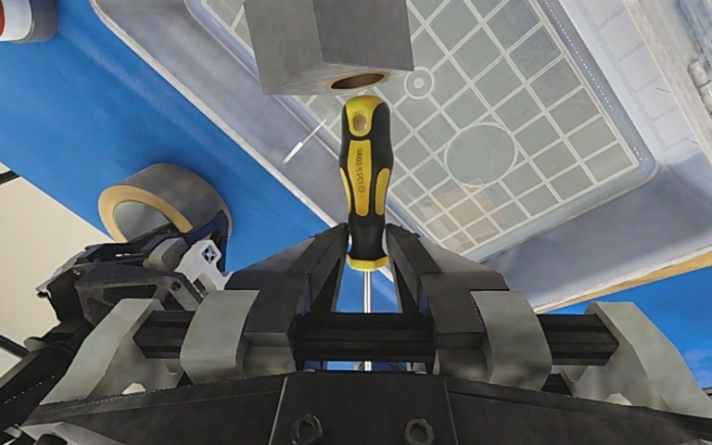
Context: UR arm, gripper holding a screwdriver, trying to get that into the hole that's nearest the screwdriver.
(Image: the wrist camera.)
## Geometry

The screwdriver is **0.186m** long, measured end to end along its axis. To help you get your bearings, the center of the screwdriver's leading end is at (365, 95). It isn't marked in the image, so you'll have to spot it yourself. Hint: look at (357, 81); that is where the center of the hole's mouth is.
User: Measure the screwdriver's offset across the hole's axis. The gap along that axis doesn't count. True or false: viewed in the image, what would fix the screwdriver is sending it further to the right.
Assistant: False
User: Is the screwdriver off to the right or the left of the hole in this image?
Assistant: The right
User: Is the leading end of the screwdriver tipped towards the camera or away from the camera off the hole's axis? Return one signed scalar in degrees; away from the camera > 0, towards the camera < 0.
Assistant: 1
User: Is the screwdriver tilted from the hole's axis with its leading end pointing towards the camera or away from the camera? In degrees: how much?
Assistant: 1 deg away
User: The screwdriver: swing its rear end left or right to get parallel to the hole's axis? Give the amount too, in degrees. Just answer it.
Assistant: 9 deg right
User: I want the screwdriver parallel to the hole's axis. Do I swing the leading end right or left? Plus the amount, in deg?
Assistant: 9 deg left
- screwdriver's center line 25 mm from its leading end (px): (365, 148)
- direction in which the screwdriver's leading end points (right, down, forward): [-0.01, -0.98, -0.21]
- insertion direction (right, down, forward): [-0.17, -0.96, -0.22]
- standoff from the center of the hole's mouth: 6.9 mm
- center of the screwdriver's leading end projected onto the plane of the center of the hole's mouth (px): (363, 80)
